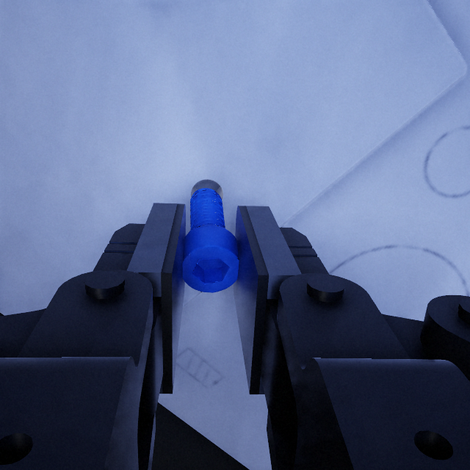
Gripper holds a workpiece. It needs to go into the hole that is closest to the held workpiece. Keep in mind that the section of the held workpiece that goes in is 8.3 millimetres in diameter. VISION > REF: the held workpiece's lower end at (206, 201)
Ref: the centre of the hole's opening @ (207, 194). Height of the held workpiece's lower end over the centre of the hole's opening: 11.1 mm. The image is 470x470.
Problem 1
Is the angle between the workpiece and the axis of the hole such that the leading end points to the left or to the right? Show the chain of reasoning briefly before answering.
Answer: Leading end at (206, 201)
20 mm back along its center line: (209, 246)
If it were straight, that would be at (205, 232)
The difference has a component of 4.4 px to the right
At about 4.46 px/mm, that's 4.4 / 4.46 = 1.0 mm
Its tail end leans asin(1.0 / 20) = 3° that way, so its leading end points to the left
Final answer: left

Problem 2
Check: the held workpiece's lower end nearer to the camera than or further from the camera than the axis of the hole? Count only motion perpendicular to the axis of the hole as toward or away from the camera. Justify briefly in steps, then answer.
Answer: Leading end at (206, 201), hole at (207, 194)
Gap along the axis ≈ 11.1 mm
Pushed straight in, it lands at (206, 188)
Its miss has a component of 6.9 px nearer to the camera
Scale that way ≈ 3.32 px/mm
Offset = 6.9 / 3.32 = 2.1 mm
Final answer: nearer

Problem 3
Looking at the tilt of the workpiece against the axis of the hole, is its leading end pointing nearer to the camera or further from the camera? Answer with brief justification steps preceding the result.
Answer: Leading end at (206, 201)
20 mm back along its center line: (209, 246)
If it were straight, that would be at (205, 232)
The difference has a component of 14.9 px further from the camera
At about 4.03 px/mm, that's 14.9 / 4.03 = 3.7 mm
Its tail end leans asin(3.7 / 20) = 11° that way, so its leading end points nearer to the camera
Final answer: nearer

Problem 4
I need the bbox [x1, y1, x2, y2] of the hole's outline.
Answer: [191, 179, 222, 209]

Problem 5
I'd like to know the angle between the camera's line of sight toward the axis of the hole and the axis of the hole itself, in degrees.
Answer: 19 degrees

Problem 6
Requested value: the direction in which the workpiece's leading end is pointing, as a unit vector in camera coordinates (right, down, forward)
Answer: [-0.09, -0.58, 0.81]

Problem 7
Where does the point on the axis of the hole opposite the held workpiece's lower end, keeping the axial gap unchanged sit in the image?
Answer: (206, 208)
